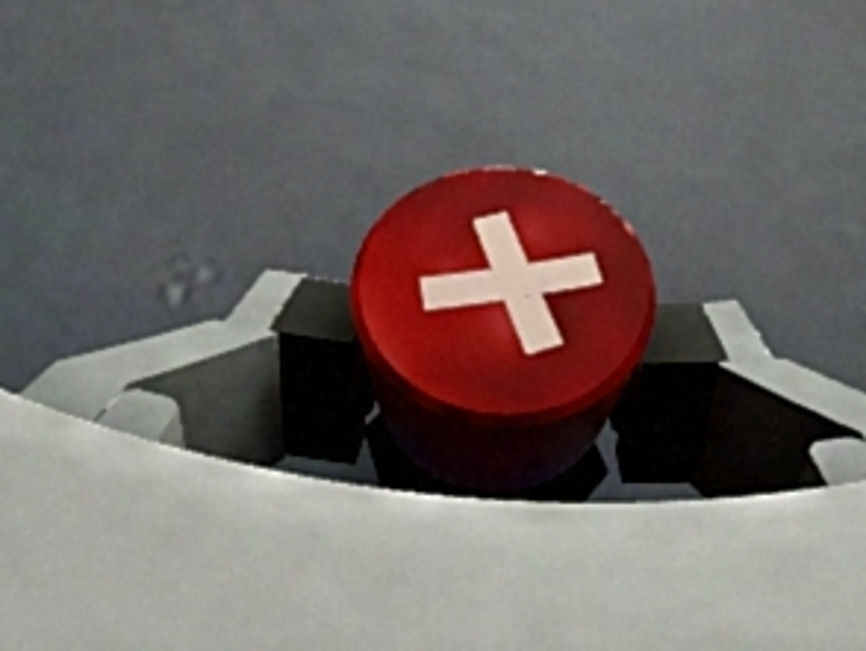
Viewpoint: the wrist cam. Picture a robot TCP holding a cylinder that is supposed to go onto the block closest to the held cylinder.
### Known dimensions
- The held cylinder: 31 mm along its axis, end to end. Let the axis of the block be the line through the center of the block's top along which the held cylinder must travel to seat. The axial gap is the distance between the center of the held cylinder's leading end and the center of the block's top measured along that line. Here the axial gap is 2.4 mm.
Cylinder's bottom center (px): [494, 386]
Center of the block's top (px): [485, 453]
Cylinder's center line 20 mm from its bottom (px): [500, 325]
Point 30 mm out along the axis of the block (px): [490, 401]
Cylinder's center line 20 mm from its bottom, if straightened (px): [498, 340]
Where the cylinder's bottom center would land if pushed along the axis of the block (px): [493, 390]
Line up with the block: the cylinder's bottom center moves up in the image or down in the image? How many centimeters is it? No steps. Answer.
0.91 cm down
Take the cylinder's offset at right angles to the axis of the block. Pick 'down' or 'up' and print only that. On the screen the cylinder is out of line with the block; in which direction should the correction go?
down
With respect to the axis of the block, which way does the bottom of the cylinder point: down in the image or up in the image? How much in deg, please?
5° down
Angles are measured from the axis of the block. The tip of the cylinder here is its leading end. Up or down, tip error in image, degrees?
Down 5°
